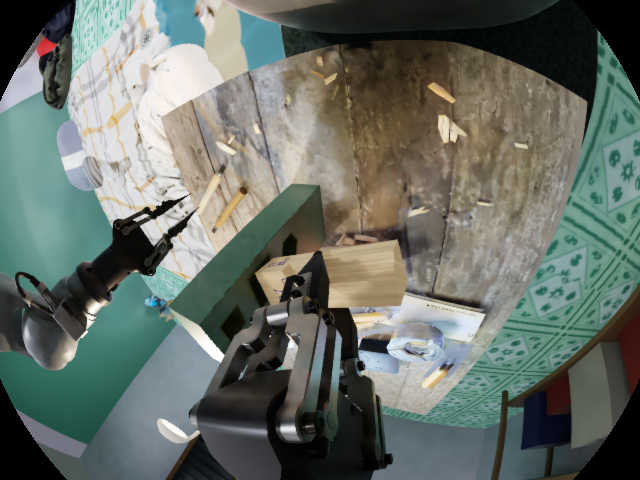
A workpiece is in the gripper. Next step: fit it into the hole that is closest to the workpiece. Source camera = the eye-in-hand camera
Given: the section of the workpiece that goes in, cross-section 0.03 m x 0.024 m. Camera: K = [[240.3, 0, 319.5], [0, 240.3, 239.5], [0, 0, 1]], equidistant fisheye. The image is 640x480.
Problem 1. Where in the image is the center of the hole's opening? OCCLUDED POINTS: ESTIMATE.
(264, 282)

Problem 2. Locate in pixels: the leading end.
(272, 281)

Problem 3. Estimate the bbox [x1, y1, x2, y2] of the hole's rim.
[248, 254, 278, 309]

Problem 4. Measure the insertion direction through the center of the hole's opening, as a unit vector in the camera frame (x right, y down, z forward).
[-0.92, -0.15, 0.37]

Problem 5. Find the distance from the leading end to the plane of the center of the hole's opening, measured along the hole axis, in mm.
7.3 mm

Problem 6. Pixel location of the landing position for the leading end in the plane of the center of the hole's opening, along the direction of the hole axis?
(264, 279)

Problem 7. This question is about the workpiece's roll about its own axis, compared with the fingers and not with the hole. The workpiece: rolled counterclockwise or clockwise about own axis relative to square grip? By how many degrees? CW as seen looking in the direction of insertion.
clockwise, 11 degrees

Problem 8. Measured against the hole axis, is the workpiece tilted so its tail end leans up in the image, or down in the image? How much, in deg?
up, 13 degrees

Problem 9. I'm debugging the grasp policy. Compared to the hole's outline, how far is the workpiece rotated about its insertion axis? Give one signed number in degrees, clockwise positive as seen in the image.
12°

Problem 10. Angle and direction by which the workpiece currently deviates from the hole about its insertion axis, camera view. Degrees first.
12° clockwise

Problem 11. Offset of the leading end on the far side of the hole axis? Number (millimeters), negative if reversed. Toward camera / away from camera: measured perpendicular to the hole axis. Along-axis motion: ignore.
-1.1

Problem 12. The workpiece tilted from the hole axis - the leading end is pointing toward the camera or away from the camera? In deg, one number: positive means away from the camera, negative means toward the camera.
17

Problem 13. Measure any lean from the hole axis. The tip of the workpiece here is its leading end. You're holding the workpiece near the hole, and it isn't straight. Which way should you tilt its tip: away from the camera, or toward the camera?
toward
